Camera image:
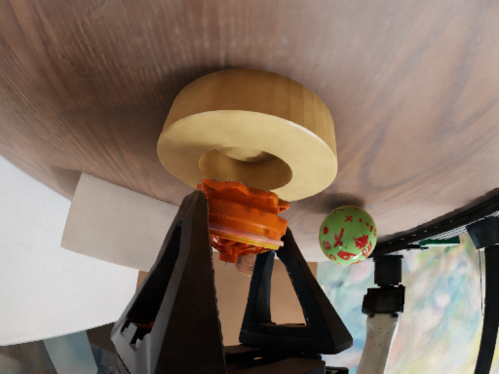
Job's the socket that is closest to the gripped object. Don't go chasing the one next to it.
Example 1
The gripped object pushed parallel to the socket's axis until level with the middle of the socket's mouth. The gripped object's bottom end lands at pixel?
[246, 170]
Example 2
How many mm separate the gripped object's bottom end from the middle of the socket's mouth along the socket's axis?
14.7 mm
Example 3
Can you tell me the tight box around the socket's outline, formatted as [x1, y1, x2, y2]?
[198, 146, 292, 191]
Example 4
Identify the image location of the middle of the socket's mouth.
[244, 173]
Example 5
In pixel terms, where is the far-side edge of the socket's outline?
[242, 190]
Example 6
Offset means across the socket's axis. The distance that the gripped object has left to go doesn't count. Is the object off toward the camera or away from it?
toward
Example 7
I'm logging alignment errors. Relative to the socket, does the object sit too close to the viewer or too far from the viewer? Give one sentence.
It sits too close to the viewer.
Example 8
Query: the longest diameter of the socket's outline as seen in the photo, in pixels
95 px
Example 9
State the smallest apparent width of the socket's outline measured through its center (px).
43 px
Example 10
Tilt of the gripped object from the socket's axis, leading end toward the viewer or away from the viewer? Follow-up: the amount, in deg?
toward, 8 degrees
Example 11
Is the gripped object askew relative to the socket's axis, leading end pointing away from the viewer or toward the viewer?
toward
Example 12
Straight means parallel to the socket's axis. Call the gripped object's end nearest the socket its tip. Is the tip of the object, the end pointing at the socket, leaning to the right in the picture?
Yes
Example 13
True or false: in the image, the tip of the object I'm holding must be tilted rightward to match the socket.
False
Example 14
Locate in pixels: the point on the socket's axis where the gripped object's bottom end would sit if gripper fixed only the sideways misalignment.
[241, 197]
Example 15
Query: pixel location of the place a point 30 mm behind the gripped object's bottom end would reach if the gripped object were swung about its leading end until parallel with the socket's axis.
[235, 251]
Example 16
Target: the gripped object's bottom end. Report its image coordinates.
[243, 194]
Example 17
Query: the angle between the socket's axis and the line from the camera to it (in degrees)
64 degrees
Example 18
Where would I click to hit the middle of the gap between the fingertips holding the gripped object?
[240, 210]
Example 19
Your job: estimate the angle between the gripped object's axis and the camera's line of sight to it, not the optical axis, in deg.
78 degrees
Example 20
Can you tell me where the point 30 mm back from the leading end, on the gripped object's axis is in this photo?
[229, 250]
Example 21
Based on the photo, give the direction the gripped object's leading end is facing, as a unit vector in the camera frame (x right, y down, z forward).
[0.22, -0.94, 0.25]
